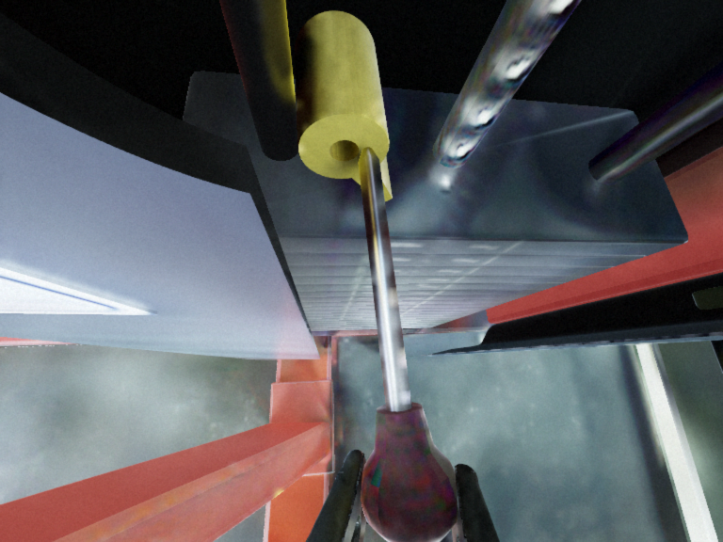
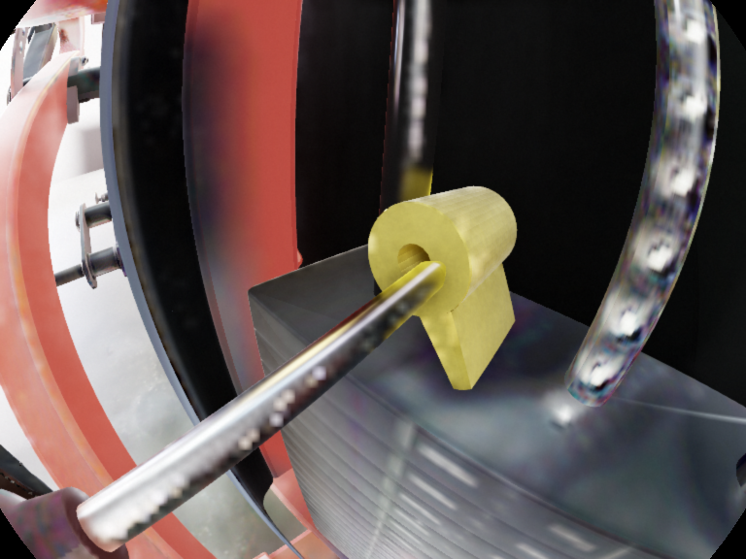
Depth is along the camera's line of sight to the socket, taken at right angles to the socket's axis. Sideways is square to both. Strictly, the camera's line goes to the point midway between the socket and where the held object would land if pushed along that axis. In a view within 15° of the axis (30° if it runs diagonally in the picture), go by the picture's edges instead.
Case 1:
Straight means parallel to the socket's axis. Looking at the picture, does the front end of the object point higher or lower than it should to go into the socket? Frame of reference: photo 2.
higher

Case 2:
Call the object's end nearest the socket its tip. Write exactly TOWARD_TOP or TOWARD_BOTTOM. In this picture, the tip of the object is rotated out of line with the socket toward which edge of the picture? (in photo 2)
TOWARD_TOP

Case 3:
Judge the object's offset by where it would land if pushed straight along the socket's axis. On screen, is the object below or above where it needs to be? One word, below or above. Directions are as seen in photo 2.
below

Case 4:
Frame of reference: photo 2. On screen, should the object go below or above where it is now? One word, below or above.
above

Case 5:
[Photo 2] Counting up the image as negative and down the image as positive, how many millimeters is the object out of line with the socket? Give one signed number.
+4.7 mm

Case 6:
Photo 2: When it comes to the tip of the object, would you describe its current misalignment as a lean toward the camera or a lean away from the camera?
Toward

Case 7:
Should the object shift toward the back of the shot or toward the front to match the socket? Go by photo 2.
Toward the back
